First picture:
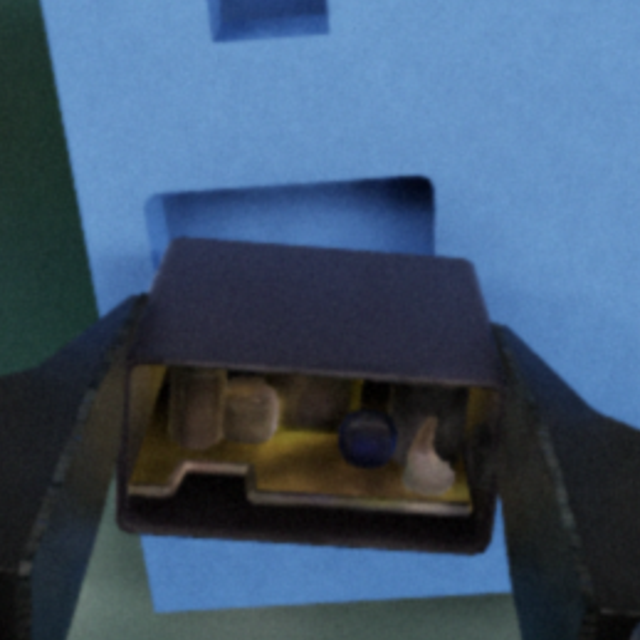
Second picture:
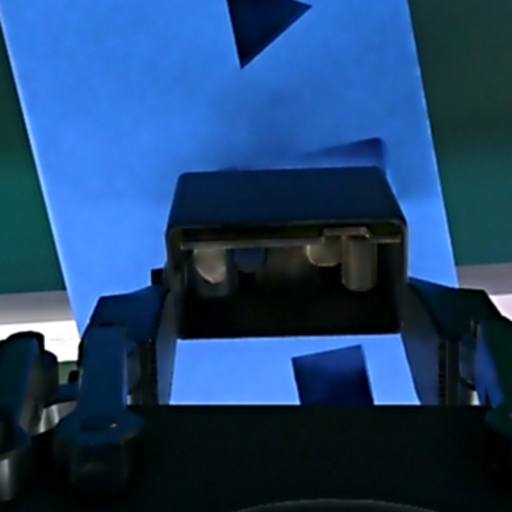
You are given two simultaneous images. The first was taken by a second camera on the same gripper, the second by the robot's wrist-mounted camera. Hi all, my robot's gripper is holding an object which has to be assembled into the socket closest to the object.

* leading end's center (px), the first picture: [316, 318]
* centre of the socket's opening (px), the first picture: [294, 256]
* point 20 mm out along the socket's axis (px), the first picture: [287, 312]
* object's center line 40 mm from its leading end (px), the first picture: [310, 461]
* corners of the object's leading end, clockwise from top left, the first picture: [167, 231], [477, 255], [458, 399], [161, 378]
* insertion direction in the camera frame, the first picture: [0.00, -0.35, 0.94]
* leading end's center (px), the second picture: [281, 219]
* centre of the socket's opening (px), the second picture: [297, 207]
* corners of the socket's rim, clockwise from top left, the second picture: [188, 175], [385, 135], [404, 238], [211, 277]
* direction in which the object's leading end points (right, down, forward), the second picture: [0.03, -0.25, 0.97]
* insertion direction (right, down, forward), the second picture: [0.02, -0.19, 0.98]
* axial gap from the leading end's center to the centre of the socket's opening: 18.4 mm
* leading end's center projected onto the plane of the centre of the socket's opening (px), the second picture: [278, 202]
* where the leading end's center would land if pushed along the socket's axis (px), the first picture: [321, 266]
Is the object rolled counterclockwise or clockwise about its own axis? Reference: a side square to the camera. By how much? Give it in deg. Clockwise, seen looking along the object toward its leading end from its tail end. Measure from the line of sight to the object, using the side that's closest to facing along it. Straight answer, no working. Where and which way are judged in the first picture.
clockwise, 2°
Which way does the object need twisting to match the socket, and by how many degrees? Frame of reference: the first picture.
Counterclockwise, 10°
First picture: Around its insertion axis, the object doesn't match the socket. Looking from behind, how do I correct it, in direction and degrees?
Counter-clockwise by 10°
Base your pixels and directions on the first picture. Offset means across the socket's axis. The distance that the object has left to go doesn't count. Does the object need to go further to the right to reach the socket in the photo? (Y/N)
N
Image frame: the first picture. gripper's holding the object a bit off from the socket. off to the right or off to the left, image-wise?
to the right
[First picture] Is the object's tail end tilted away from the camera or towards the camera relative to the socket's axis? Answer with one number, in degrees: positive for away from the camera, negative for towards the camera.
-4
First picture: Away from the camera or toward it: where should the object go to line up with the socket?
Toward it
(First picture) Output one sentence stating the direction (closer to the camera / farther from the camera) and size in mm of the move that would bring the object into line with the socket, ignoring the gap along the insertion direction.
Move it 1.4 mm closer to the camera.
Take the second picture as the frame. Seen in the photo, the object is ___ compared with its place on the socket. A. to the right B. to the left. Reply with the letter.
B
